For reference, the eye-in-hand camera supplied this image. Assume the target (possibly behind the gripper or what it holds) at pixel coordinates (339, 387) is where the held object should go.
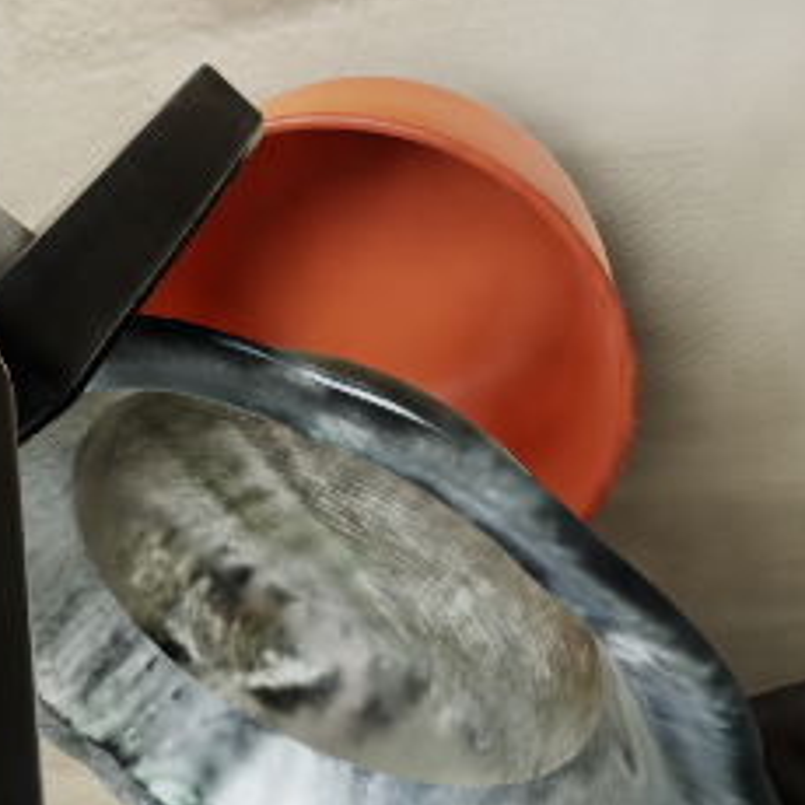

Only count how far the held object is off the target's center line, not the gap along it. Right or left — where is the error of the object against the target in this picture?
Right
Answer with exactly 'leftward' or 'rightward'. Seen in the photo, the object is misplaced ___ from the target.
rightward
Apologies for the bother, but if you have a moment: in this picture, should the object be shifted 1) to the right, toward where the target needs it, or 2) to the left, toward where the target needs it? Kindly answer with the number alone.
2
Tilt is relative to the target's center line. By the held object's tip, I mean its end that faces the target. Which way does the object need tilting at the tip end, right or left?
Left
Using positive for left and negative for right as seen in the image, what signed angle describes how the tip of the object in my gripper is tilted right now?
-8°
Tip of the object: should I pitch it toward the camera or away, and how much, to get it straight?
Away, 15°
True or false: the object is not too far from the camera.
False
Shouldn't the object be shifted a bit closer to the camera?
Yes
